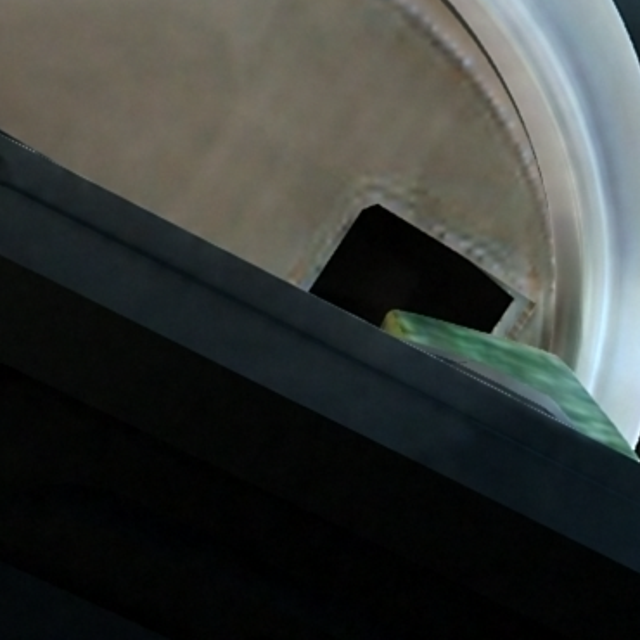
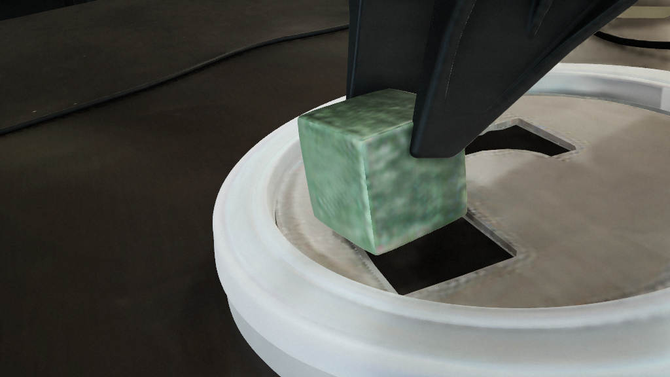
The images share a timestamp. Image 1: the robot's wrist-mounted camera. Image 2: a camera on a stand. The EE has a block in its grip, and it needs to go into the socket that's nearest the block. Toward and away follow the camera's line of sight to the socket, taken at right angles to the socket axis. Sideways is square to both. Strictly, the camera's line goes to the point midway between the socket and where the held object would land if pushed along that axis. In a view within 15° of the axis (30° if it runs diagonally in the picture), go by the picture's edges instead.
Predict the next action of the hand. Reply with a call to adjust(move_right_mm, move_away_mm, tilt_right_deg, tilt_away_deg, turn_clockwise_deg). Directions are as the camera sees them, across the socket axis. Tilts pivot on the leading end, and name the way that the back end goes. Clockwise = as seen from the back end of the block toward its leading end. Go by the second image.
adjust(8.6, 0.0, 0, -3, 13)
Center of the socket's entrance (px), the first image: (392, 348)
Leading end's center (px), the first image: (437, 413)
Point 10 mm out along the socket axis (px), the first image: (411, 379)
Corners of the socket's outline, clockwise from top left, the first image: (369, 197), (540, 300), (413, 481), (233, 401)
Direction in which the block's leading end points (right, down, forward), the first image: [-0.25, -0.35, 0.90]
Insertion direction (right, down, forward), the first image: [-0.30, -0.33, 0.90]
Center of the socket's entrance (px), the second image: (424, 241)
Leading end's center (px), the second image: (388, 217)
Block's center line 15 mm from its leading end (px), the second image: (382, 164)
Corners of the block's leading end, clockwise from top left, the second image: (311, 219), (398, 183), (470, 215), (376, 260)
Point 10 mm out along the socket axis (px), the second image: (421, 208)
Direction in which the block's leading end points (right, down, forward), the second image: [0.14, 0.90, 0.40]
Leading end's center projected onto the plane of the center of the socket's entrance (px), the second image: (391, 244)
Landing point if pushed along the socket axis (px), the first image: (420, 386)
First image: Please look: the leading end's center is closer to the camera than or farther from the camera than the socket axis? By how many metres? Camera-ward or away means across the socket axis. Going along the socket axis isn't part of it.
0.009 m farther
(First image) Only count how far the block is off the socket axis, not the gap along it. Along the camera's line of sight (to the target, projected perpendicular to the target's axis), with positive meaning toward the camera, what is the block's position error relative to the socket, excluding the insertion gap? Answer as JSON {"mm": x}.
{"mm": -9}
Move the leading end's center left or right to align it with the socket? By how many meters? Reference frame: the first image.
0.001 m left
